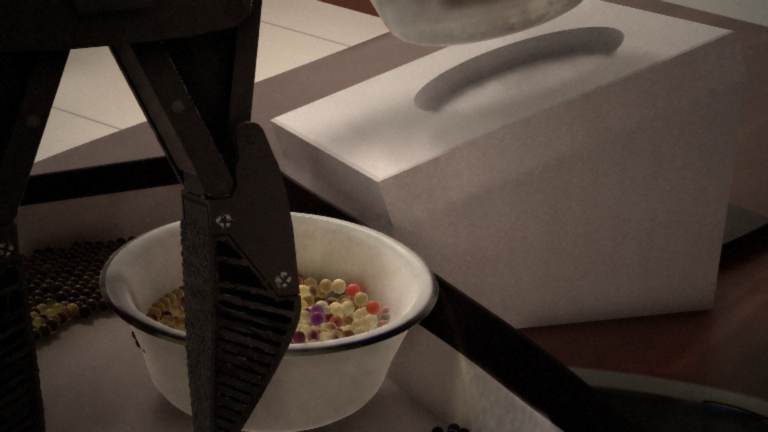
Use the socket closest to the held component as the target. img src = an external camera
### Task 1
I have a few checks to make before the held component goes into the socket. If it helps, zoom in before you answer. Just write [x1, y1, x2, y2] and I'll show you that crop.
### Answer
[330, 0, 730, 400]
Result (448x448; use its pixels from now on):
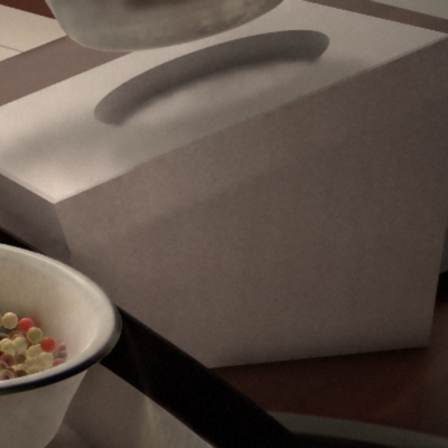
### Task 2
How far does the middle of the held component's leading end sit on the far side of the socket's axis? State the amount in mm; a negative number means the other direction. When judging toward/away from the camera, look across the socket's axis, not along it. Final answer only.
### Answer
-12.3
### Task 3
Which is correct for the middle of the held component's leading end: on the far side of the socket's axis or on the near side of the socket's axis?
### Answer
near side
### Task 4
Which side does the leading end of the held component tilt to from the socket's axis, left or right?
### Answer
left
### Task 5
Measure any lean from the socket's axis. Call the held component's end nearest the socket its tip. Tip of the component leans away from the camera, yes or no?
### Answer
No
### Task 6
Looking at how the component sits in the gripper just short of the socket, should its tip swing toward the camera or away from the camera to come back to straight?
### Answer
Its tip should swing 1.7° away from the camera.
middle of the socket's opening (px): (210, 76)
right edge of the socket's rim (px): (328, 37)
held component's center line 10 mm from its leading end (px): (182, 2)
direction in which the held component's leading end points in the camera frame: [0.25, 0.93, 0.26]
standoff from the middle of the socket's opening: 21.1 mm
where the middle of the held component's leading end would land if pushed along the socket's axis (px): (207, 86)
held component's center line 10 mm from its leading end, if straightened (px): (180, 2)
